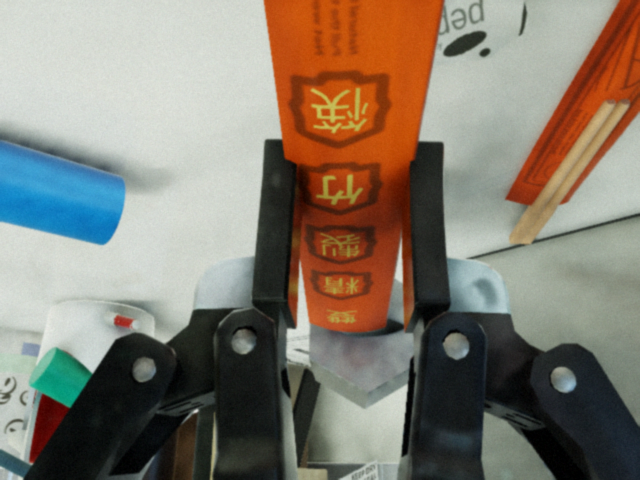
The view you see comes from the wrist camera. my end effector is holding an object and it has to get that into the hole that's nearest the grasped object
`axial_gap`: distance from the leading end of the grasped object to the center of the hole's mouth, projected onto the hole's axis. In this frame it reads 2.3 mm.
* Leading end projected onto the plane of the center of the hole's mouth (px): [347, 327]
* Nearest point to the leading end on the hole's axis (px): [367, 324]
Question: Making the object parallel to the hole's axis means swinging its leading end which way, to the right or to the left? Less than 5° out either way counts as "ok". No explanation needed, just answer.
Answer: ok
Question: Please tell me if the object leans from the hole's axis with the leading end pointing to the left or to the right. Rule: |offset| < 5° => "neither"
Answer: neither
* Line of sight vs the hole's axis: 13.4°
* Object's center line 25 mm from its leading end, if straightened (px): [347, 307]
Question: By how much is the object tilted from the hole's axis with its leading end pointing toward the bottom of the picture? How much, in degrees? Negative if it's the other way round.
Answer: 6.0
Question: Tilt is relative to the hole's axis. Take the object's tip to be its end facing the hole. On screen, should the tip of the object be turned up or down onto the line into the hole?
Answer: up
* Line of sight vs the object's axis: 19.3°
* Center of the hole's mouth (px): [367, 325]
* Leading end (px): [347, 325]
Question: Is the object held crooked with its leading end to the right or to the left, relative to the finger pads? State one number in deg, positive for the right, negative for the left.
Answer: 0.1
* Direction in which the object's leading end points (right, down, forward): [0.03, 0.45, 0.89]
